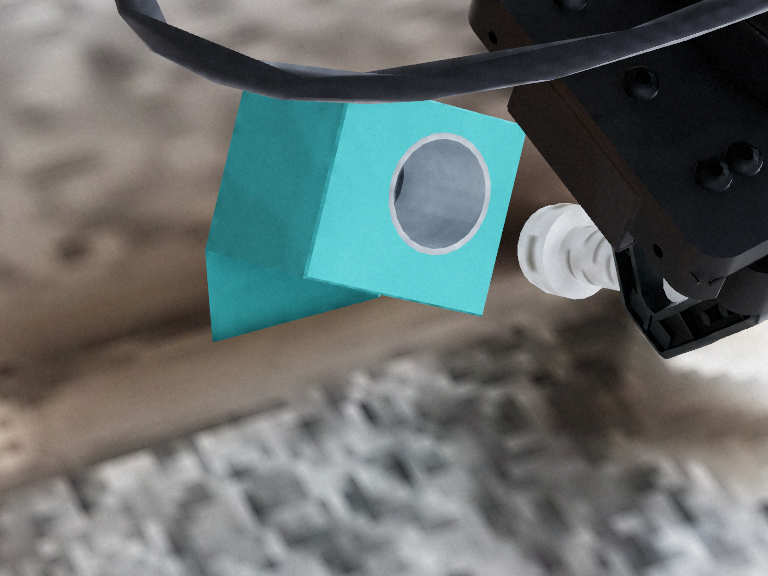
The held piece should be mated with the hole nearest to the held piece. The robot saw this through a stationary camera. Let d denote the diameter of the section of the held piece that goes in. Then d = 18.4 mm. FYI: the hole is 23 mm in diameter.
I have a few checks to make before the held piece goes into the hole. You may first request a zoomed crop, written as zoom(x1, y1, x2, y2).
zoom(350, 40, 670, 360)
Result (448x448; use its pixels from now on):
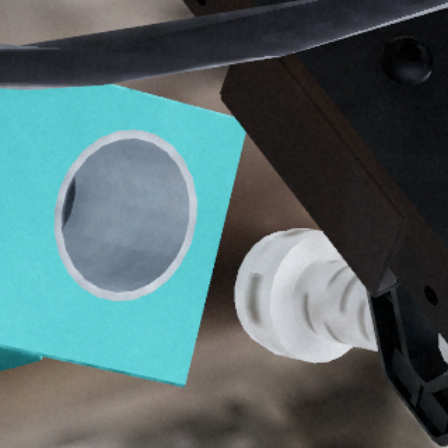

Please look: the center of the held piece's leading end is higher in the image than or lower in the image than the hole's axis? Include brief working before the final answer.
Leading end at [280, 289], hole at [126, 215]
Gap along the axis ≈ 33.3 mm
Pushed straight in, it lands at [148, 258]
Its miss has a component of 36.6 px down in the image
Scale that way ≈ 6.69 px/mm
Offset = 36.6 / 6.69 = 5.5 mm
=> lower

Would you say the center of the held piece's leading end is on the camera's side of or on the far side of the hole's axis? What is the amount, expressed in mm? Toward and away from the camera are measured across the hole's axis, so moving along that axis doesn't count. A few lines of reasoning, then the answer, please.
Leading end at [280, 289], hole at [126, 215]
Gap along the axis ≈ 33.3 mm
Pushed straight in, it lands at [148, 258]
Its miss has a component of 31.1 px away from the camera
Scale that way ≈ 5.45 px/mm
Offset = 31.1 / 5.45 = 5.7 mm
=> far side, 5.7 mm

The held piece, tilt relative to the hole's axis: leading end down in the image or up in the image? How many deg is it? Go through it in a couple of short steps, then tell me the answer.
Leading end at [280, 289]
20 mm back along its center line: [366, 306]
If it were straight, that would be at [365, 309]
The difference has a component of 3.0 px up in the image
At about 7.18 px/mm, that's 3.0 / 7.18 = 0.4 mm
Its rear end leans asin(0.4 / 20) = 1° that way, so its leading end points down in the image
=> down, 1°

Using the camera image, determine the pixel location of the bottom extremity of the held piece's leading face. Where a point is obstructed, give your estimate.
[267, 347]

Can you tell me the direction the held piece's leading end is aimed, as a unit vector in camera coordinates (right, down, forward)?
[-0.55, -0.13, 0.82]
